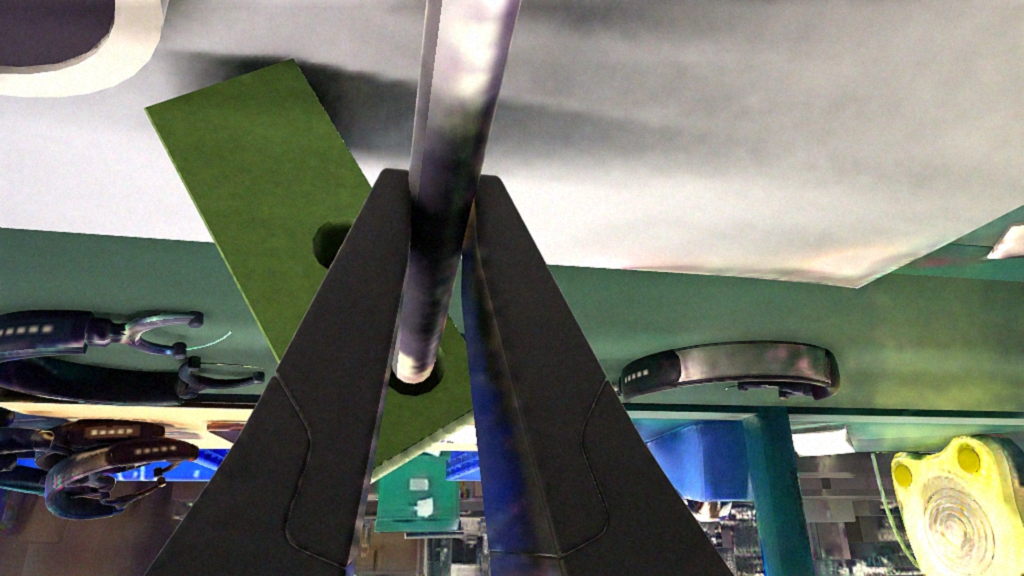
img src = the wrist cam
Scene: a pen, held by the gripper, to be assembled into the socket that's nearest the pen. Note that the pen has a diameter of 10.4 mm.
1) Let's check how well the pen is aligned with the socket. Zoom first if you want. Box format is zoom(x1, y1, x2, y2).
zoom(330, 280, 510, 460)
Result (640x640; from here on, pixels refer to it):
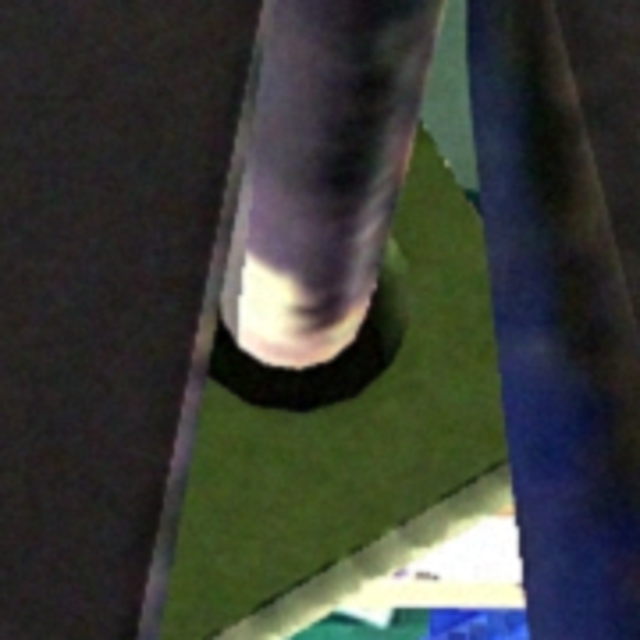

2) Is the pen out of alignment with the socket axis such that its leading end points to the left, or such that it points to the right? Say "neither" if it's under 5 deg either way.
neither

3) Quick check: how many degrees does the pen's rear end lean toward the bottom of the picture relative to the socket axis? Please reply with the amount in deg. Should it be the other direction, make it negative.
-6

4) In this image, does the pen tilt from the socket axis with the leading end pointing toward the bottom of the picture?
yes

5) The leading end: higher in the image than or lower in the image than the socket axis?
lower

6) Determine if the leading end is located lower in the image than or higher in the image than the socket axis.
lower
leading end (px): (292, 304)
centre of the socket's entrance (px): (297, 298)
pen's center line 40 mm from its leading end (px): (338, 34)
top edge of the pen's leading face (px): (296, 237)
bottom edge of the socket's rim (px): (290, 413)
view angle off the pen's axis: 20 deg
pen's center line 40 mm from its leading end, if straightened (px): (332, 107)
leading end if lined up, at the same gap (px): (303, 268)
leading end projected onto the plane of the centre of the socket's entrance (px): (287, 333)
